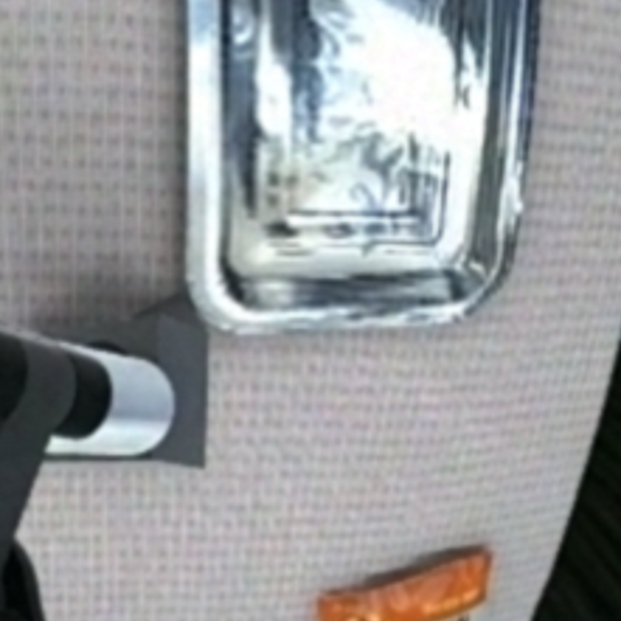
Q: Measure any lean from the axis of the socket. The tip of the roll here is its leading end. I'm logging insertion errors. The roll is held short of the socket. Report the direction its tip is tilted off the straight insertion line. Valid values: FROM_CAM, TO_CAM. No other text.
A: FROM_CAM

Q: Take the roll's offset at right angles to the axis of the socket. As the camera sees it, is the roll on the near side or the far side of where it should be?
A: the near side

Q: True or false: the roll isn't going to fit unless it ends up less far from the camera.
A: False

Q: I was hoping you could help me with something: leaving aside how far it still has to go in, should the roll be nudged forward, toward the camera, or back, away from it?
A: back

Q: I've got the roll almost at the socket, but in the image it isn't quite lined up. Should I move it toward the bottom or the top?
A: top

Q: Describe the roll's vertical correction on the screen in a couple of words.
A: Move it up
